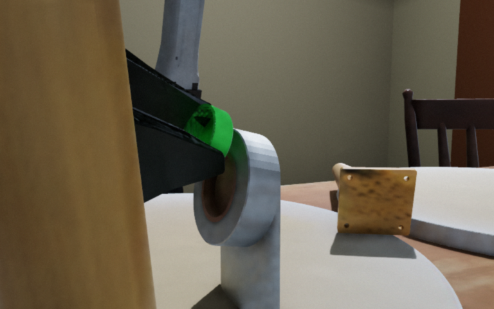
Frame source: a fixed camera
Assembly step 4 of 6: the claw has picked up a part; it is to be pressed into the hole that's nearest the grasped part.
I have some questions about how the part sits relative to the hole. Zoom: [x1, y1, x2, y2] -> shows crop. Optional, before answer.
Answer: [130, 20, 380, 270]
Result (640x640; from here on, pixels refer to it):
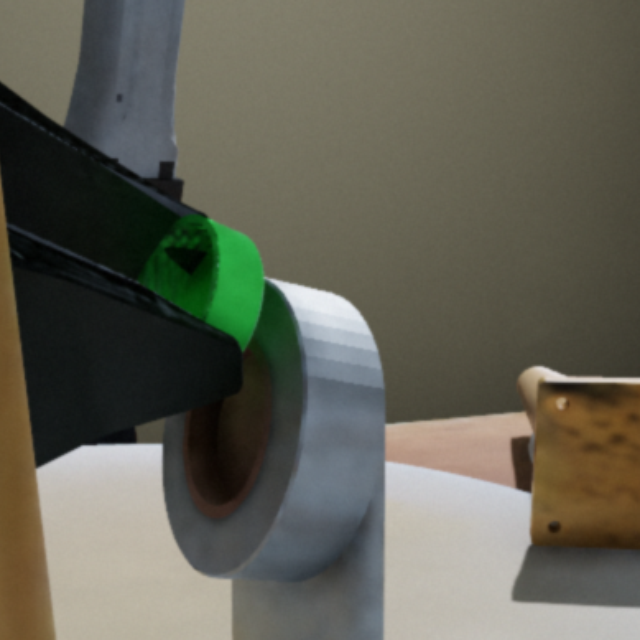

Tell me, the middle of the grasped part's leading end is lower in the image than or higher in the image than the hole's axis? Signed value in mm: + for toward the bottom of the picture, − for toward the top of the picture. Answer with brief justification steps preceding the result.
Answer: Leading end at [219, 311], hole at [224, 423]
Gap along the axis ≈ 5.4 mm
Pushed straight in, it lands at [243, 316]
Its miss has a component of 108.9 px toward the top of the picture
Scale that way ≈ 4.85 px/mm
Offset = 108.9 / 4.85 = 22.5 mm
=> -22.5

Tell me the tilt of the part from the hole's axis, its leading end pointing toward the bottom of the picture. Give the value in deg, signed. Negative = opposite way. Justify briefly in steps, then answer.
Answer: Leading end at [219, 311]
10 mm back along its center line: [178, 296]
If it were straight, that would be at [175, 301]
The difference has a component of 5.5 px toward the top of the picture
At about 5.04 px/mm, that's 5.5 / 5.04 = 1.1 mm
Its rear end leans asin(1.1 / 10) = 6° that way, so its leading end points toward the bottom of the picture
=> 6

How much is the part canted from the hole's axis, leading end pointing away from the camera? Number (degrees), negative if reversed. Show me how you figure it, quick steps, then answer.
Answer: Leading end at [219, 311]
10 mm back along its center line: [178, 296]
If it were straight, that would be at [175, 301]
The difference has a component of 1.7 px nearer to the camera
At about 1.99 px/mm, that's 1.7 / 1.99 = 0.9 mm
Its rear end leans asin(0.9 / 10) = 5° that way, so its leading end points further from the camera
=> 5
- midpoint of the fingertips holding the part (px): [218, 270]
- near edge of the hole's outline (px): [262, 434]
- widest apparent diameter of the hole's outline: 164 px
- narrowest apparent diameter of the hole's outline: 73 px
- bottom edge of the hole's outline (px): [209, 504]
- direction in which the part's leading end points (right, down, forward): [0.78, 0.27, 0.57]
